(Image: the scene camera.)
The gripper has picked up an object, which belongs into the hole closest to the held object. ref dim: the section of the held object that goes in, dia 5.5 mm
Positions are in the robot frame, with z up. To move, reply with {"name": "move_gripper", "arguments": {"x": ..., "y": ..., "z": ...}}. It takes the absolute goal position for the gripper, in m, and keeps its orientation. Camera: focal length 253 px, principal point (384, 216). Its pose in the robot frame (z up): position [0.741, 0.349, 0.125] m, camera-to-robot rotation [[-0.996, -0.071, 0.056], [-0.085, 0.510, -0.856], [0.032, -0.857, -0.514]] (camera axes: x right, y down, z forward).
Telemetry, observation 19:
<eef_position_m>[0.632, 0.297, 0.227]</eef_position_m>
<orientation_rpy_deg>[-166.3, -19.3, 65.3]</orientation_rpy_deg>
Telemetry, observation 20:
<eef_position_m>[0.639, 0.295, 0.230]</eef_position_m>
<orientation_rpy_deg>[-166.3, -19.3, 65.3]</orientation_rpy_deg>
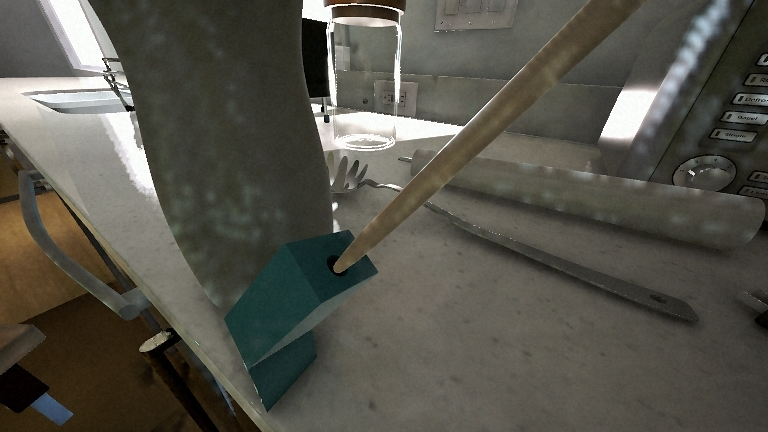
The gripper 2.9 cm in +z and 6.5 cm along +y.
{"name": "move_gripper", "arguments": {"x": 0.639, "y": 0.360, "z": 0.259}}

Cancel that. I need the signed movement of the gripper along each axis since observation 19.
[0.007, -0.002, 0.003]
